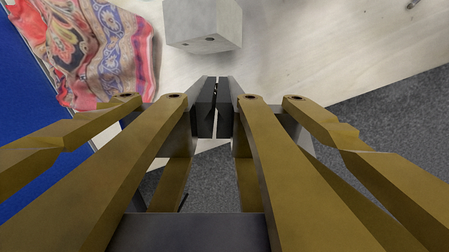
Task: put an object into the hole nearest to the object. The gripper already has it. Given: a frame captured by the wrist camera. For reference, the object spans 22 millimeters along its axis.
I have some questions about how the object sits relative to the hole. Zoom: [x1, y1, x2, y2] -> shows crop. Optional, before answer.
[160, 20, 260, 120]
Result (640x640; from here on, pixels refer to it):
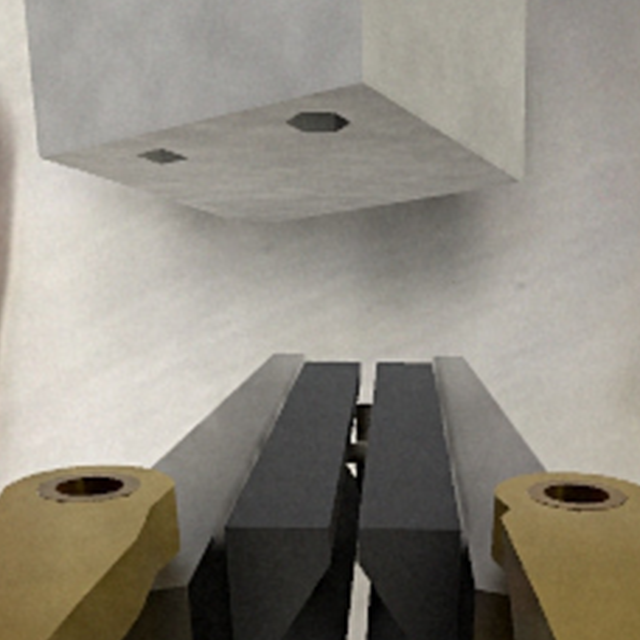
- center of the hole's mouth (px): (318, 122)
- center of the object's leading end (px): (366, 403)
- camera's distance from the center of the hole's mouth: 14.1 cm
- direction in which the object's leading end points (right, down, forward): [0.00, -0.98, -0.19]
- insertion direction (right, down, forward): [-0.01, -0.97, -0.23]
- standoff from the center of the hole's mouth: 35 mm
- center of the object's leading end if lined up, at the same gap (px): (327, 403)
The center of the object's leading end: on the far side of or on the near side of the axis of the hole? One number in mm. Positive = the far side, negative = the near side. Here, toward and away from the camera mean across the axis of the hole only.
2
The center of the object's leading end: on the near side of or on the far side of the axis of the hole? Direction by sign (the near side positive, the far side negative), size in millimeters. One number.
-2
